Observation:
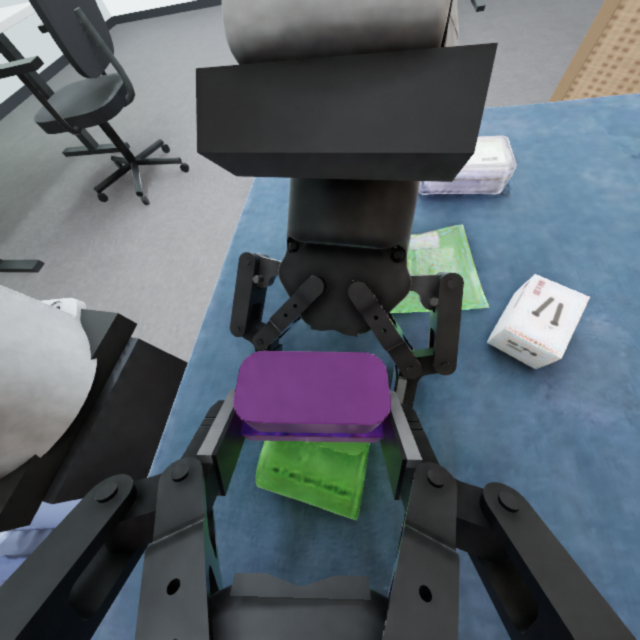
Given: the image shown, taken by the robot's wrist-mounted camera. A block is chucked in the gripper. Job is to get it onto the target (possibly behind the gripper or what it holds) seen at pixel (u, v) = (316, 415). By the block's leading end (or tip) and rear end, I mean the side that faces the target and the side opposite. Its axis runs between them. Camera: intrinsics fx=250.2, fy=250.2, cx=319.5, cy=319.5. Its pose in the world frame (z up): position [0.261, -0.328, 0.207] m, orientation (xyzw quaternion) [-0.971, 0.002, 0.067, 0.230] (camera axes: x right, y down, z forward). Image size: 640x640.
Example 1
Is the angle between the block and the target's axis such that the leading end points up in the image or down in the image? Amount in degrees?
5° down
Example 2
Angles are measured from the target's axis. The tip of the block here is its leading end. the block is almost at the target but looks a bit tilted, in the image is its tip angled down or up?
its tip is angled down.
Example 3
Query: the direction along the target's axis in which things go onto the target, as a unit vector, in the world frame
[0.00, 0.00, -1.00]
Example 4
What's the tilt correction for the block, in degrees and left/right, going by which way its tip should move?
7° right
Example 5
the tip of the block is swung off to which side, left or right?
left
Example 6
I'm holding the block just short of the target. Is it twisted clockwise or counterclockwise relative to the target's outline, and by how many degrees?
Counterclockwise, 14 degrees.
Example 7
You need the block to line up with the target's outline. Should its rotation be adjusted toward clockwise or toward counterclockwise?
It should be adjusted toward clockwise.
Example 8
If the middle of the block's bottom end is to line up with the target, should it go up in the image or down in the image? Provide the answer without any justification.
down
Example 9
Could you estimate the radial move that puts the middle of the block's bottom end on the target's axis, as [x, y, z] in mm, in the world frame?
[0.4, -2.5, 0.0]
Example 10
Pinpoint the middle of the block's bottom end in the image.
(314, 409)
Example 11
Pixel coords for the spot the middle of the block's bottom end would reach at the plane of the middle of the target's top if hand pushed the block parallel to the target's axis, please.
(315, 410)
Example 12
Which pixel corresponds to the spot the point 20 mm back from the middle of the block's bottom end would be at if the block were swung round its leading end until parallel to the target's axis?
(307, 403)
